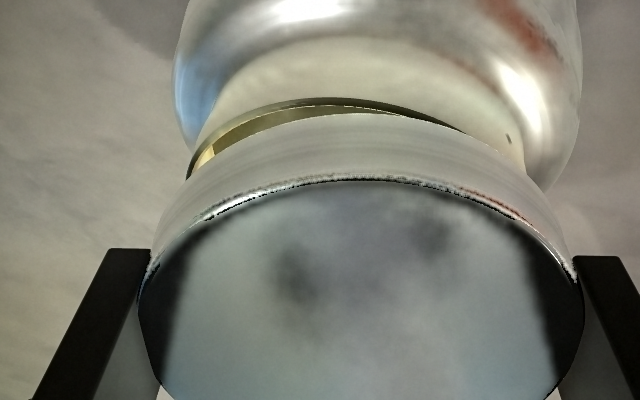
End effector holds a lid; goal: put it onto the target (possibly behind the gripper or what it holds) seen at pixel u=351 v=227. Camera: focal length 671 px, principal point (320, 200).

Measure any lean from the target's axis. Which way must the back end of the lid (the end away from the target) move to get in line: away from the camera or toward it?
Away from the camera

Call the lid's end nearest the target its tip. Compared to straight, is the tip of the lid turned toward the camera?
No

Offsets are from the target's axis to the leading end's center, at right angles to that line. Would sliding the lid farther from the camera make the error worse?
No

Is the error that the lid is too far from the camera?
No

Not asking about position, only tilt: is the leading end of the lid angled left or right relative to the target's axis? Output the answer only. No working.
left

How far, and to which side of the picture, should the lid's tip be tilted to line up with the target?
7° to the right

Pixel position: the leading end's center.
(355, 284)

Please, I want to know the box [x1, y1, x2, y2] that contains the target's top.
[183, 100, 529, 312]

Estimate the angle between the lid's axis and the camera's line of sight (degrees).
46

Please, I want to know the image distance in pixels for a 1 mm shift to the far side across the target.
3.4

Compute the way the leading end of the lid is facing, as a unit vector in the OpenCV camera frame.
[0.02, -0.63, 0.78]

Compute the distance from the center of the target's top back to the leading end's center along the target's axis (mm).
13

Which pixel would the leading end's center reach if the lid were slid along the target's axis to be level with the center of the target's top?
(365, 220)

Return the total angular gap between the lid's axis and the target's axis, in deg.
15
